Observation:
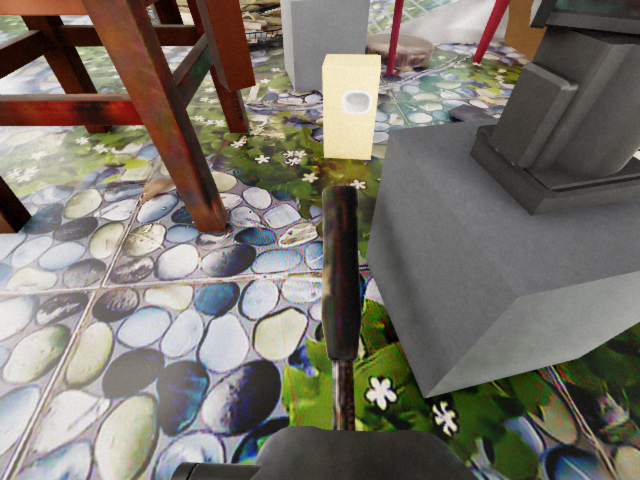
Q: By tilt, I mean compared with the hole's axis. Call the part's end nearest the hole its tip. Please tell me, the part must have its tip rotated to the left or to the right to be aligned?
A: To the right.
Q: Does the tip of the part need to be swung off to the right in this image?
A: Yes.
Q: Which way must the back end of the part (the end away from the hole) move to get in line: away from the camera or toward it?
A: Toward it
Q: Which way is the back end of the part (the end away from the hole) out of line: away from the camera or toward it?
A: Away from the camera
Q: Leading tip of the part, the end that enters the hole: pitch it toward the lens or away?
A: Away
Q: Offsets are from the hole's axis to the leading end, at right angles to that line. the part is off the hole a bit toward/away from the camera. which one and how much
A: toward, 16.1 mm
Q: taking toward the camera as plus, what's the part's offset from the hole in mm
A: +16.1 mm
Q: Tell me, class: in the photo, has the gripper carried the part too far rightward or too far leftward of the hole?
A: It has carried it too far leftward.
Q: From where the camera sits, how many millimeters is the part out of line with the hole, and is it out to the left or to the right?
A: 5.0 mm, to the left
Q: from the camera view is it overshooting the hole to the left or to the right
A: to the left
